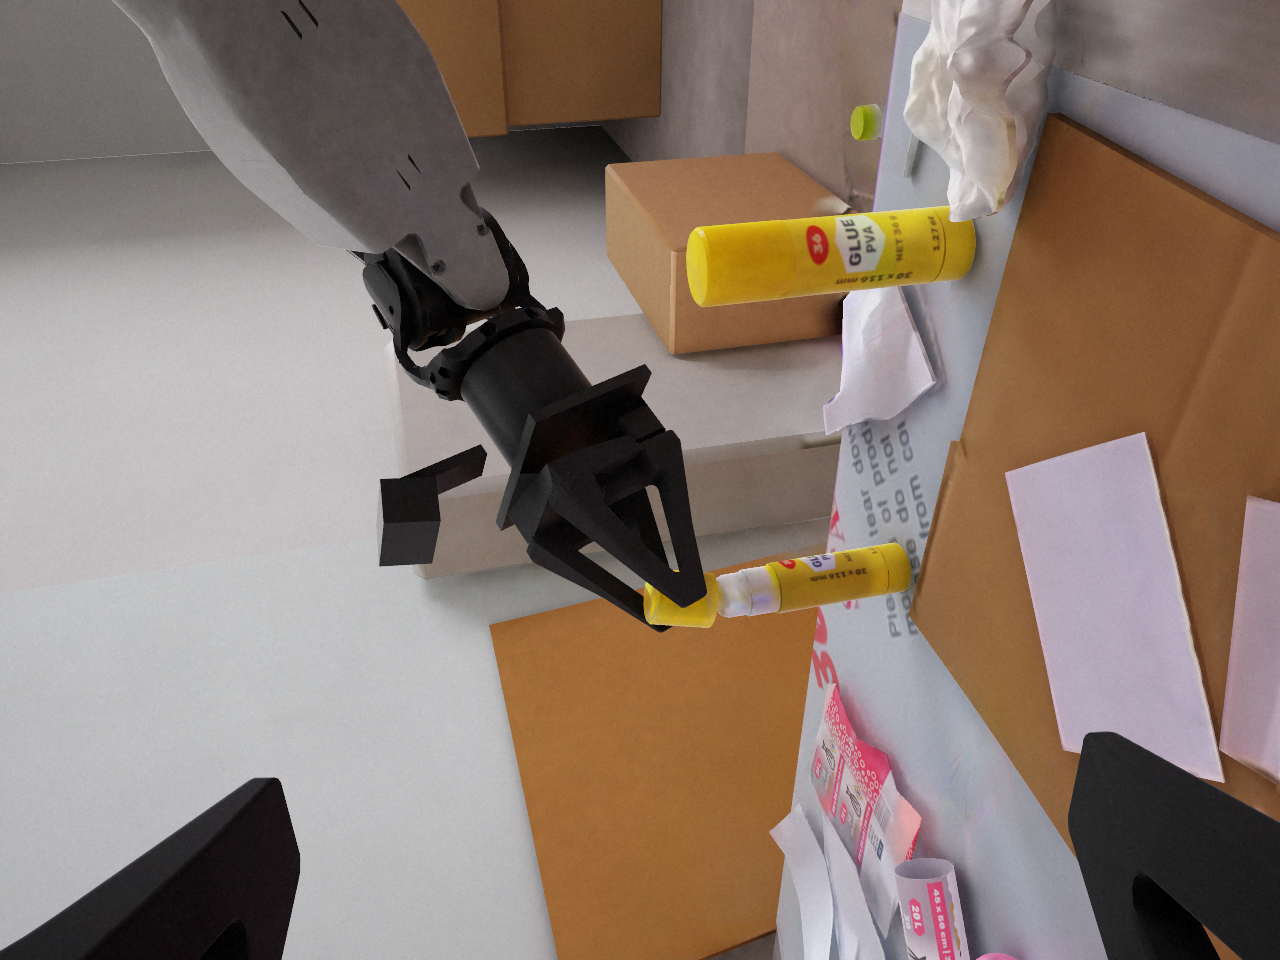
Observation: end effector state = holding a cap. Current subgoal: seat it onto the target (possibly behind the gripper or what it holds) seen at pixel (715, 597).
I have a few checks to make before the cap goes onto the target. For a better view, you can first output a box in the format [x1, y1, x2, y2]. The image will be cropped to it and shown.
[600, 520, 730, 650]
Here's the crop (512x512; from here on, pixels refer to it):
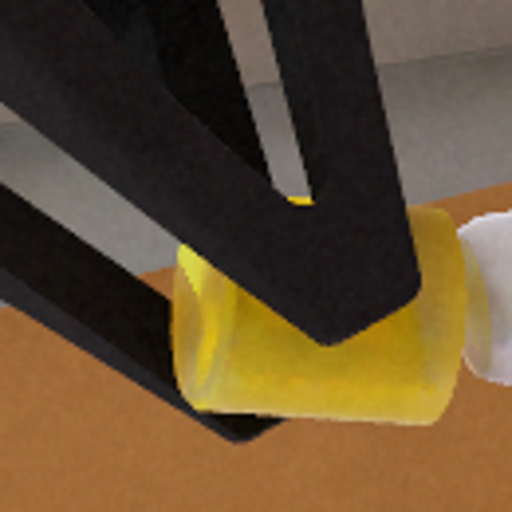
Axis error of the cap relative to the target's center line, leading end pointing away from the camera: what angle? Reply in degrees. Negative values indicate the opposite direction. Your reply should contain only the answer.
3.6
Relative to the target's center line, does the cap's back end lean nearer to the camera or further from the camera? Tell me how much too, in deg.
3.6° nearer
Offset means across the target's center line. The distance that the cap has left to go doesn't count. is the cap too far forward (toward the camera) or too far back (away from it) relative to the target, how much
too far forward, 7.3 mm
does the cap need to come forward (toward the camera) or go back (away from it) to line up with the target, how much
back, 7.3 mm
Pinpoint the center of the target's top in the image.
(456,307)
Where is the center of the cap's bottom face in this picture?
(431,316)
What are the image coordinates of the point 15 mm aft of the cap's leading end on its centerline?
(311,307)
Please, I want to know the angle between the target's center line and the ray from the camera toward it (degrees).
74.4
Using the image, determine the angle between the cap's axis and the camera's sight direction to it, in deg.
71.7
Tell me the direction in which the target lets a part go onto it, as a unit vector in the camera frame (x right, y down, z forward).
[0.97, -0.14, 0.21]
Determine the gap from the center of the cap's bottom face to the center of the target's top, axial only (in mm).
5.3
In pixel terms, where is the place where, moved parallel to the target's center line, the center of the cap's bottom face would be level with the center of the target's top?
(473,309)
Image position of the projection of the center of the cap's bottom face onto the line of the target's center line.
(415,314)
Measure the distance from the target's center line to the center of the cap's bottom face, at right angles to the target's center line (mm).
7.3
